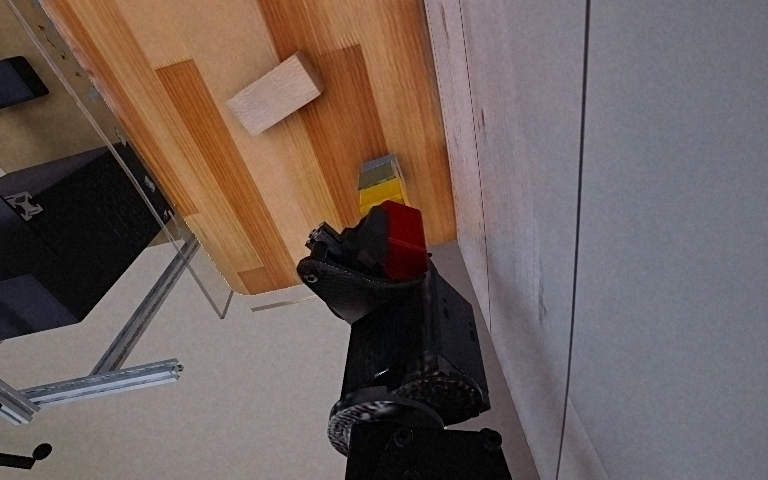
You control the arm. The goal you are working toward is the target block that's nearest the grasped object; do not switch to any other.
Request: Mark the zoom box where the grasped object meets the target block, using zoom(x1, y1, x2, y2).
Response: zoom(320, 150, 460, 290)
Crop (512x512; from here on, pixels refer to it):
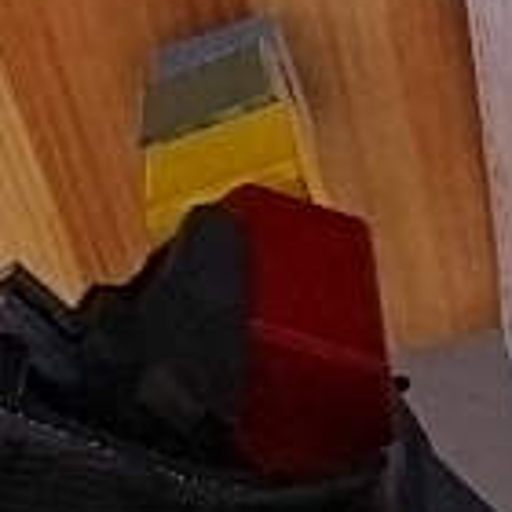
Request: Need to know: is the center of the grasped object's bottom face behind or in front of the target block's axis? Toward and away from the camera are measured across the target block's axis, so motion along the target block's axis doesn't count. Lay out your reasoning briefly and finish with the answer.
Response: Leading end at (266, 288), target block at (248, 256)
Gap along the axis ≈ 17.5 mm
Pushed straight on, it lands at (261, 236)
Its miss has a component of 18.7 px toward the viewer
Scale that way ≈ 4.73 px/mm
Offset = 18.7 / 4.73 = 4.0 mm
=> In front
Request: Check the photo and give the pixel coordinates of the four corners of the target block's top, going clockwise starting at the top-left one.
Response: (142, 220), (299, 164), (350, 291), (201, 341)
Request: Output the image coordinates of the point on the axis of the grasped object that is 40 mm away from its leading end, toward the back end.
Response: (268, 438)
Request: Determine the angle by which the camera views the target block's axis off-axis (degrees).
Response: 31°
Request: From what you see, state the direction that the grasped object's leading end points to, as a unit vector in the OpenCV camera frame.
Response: [0.01, -0.57, 0.82]
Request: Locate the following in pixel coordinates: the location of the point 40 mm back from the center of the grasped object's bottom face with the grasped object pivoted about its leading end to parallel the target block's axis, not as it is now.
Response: (281, 436)
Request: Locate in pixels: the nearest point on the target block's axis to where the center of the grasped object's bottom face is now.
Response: (252, 309)
